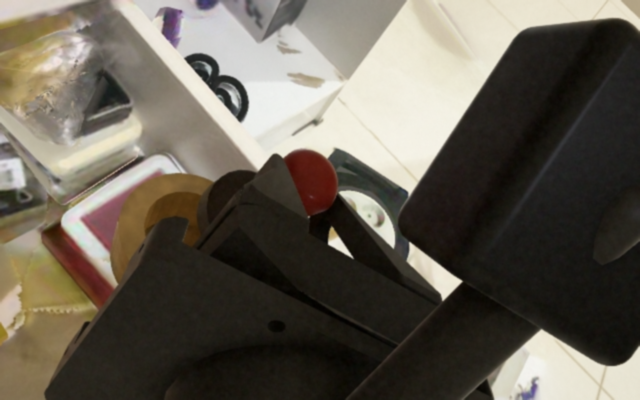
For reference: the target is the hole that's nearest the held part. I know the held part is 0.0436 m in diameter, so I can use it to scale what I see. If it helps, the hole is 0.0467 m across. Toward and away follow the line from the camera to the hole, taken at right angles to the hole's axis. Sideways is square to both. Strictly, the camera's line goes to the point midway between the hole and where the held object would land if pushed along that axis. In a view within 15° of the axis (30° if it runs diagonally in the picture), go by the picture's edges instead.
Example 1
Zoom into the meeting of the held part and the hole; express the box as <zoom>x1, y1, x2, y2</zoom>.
<zoom>0, 30, 370, 400</zoom>
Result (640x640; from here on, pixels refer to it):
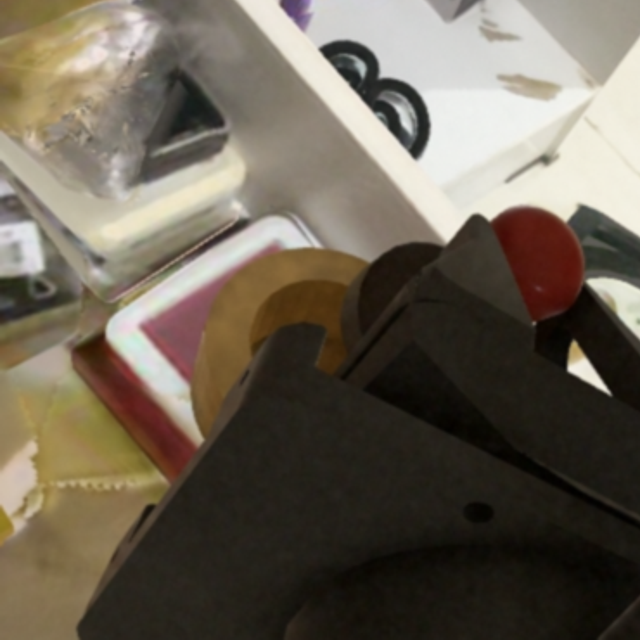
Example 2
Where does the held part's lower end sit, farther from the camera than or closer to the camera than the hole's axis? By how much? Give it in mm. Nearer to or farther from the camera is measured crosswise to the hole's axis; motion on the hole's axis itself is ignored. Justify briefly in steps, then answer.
Lower end at (411, 328), hole at (325, 342)
Gap along the axis ≈ 39.5 mm
Pushed straight in, it lands at (374, 383)
Its miss has a component of 12.1 px closer to the camera
Scale that way ≈ 2.77 px/mm
Offset = 12.1 / 2.77 = 4.4 mm
Final answer: Closer, 4.4 mm
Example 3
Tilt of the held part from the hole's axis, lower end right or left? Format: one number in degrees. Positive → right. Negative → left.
-13
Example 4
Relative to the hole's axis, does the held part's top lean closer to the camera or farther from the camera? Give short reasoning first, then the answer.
Lower end at (411, 328)
50 mm back along its center line: (504, 277)
If it were straight, that would be at (475, 235)
The difference has a component of 16.8 px closer to the camera
At about 3.19 px/mm, that's 16.8 / 3.19 = 5.3 mm
Its top leans asin(5.3 / 50) = 6° that way, so its lower end points farther from the camera
Final answer: Closer
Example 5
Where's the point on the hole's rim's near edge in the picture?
(288, 400)
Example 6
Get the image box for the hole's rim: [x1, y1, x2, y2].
[249, 279, 396, 411]
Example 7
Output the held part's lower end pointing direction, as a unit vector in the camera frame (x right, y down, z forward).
[-0.58, 0.28, 0.77]
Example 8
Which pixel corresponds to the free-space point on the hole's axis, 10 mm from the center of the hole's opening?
(333, 328)
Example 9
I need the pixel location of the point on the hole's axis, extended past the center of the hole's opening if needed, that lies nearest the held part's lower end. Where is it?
(357, 282)
